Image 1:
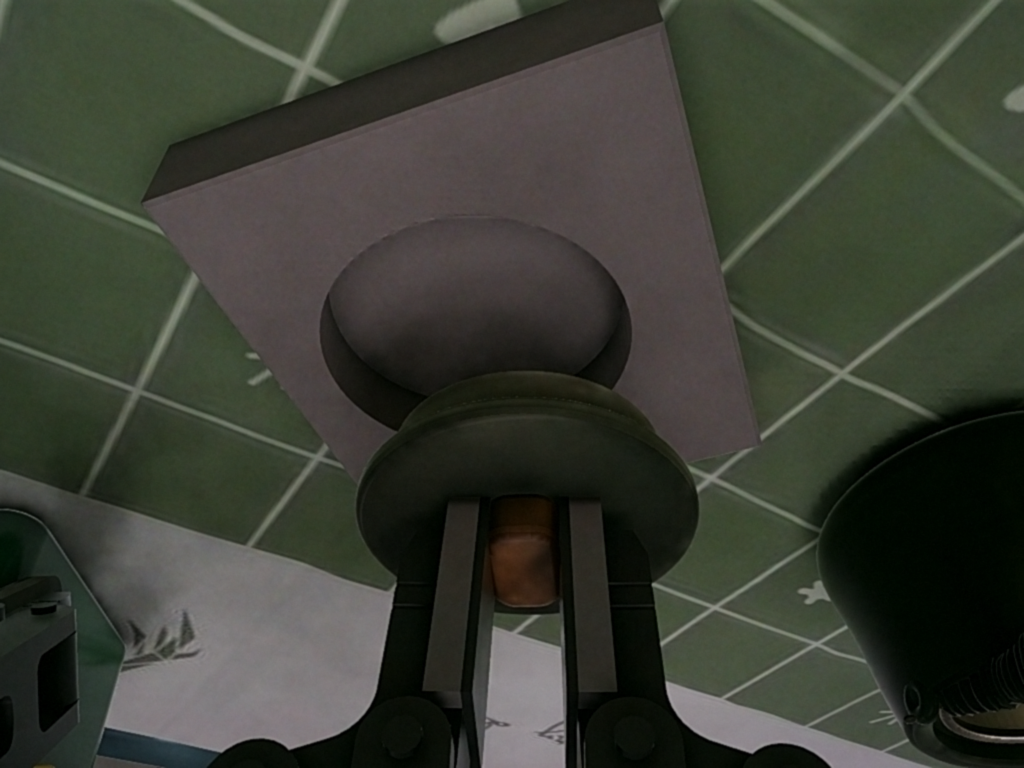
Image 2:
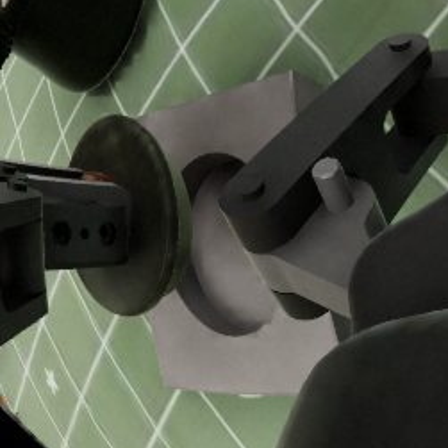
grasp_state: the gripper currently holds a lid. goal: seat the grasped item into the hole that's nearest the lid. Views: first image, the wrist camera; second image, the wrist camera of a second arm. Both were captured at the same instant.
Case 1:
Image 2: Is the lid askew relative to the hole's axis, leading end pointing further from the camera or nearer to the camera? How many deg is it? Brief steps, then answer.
Leading end at (142, 219)
10 mm back along its center line: (120, 215)
If it were straight, that would be at (119, 215)
The difference has a component of 0.8 px nearer to the camera
At about 1.74 px/mm, that's 0.8 / 1.74 = 0.5 mm
Its rear end leans asin(0.5 / 10) = 3° that way, so its leading end points further from the camera
Answer: 3 deg further
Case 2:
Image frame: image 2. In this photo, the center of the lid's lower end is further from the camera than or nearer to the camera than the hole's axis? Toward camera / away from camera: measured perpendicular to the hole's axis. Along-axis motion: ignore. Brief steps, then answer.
Image 2: leading end at (142, 219), hole at (218, 244)
Image 1: leading end at (527, 464), hole at (476, 346)
Let g be the gap along the axis, d the offset away from image 2's camera, and s the offset downward in image 2
s ≈ -5.8 mm
In image 2 it looks 25.6 mm out along the axis: 0.71 g + 0.71 d + 0.01 s = 25.6
In image 1 it looks 9.5 mm across the axis (right is positive): 0.97 d - 0.24 s = 9.5
Solving: g = 27.8 mm, d = 8.4 mm
Answer: Further
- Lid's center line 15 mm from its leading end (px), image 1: (526, 532)
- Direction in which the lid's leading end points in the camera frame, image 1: [0.02, -0.71, 0.70]
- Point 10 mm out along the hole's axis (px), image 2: (198, 242)
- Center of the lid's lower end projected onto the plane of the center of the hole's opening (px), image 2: (201, 226)
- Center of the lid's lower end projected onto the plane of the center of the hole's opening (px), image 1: (522, 359)
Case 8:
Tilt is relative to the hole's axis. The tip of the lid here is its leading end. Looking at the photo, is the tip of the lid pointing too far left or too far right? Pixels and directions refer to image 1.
It's pointing too far right.
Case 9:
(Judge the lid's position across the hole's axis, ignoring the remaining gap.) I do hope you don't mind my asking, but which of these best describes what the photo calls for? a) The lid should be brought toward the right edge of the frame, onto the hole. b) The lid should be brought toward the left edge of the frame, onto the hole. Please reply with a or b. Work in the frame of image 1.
b
